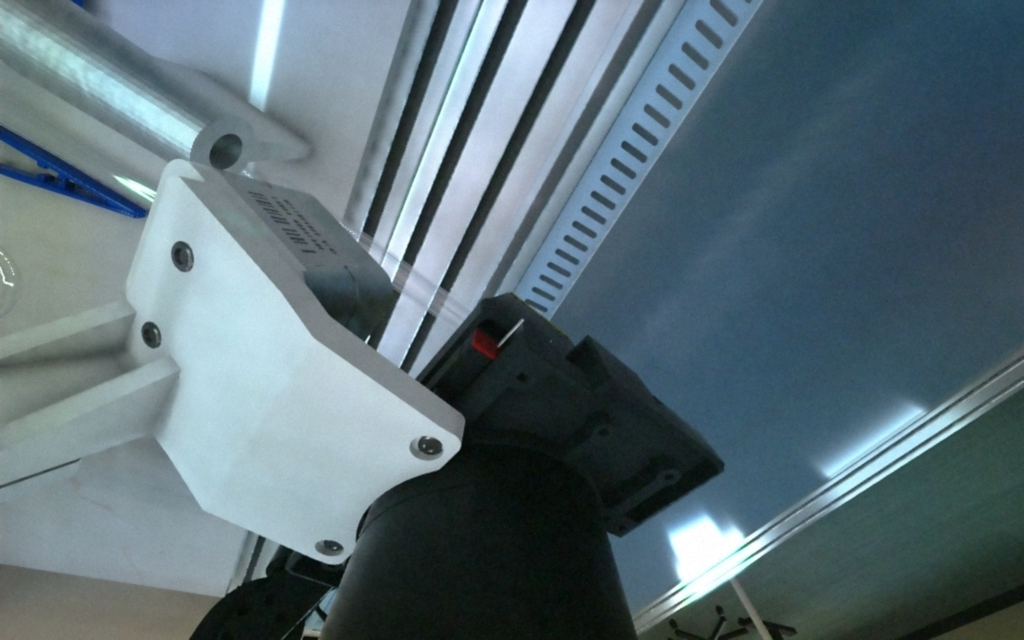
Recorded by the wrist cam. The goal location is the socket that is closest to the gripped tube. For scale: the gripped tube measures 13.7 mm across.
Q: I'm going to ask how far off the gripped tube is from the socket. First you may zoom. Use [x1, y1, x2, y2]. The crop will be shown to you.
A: [140, 70, 310, 240]
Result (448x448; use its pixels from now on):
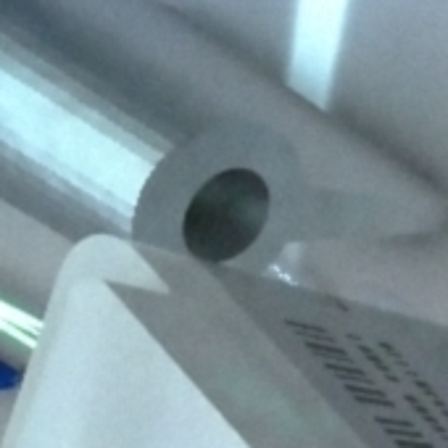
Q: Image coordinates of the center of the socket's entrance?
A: (228, 216)
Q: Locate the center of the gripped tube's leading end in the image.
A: (353, 311)
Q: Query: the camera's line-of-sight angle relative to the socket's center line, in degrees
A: 61°
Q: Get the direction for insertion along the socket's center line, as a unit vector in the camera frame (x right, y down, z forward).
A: [-0.80, -0.52, -0.31]
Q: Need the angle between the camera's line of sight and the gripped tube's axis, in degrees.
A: 67°
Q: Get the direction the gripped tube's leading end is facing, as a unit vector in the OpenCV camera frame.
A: [-0.76, -0.56, -0.31]
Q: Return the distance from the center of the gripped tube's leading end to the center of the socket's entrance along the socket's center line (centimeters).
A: 2.0 cm
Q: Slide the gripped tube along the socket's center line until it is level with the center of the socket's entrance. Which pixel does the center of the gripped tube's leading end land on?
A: (211, 222)
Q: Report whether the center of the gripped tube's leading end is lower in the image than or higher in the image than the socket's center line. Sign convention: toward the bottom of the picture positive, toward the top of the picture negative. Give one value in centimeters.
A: 0.2
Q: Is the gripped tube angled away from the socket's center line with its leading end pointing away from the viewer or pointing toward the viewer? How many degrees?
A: 0°
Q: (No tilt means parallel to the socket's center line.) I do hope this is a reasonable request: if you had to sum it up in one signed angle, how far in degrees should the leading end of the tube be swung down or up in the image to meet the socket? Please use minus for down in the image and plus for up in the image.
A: -3°
